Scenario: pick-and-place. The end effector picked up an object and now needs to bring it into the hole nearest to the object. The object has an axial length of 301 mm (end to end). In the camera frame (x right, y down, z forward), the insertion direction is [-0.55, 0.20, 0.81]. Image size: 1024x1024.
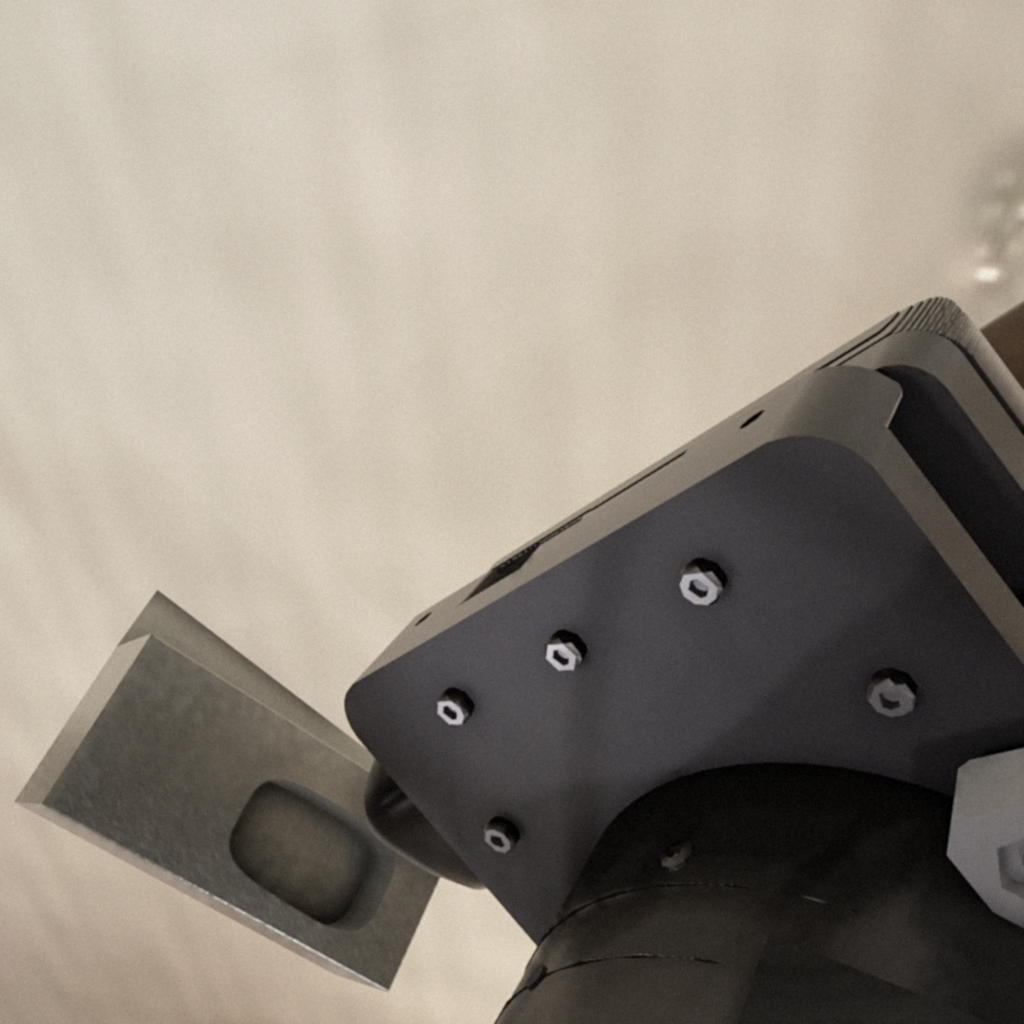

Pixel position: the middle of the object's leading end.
(411, 831)

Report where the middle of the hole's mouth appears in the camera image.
(315, 854)

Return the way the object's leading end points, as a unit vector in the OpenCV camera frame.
[-0.66, 0.50, 0.57]

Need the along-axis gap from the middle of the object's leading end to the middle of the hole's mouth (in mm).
13.7

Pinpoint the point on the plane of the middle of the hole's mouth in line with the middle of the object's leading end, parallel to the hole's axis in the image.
(384, 829)

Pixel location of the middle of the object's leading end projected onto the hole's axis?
(340, 857)

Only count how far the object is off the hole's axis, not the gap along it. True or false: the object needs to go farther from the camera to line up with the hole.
False

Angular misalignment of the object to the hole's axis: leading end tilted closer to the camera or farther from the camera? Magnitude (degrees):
9° closer

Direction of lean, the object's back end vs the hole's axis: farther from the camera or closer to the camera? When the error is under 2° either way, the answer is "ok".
Farther

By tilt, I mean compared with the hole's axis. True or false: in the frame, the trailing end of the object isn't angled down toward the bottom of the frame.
True
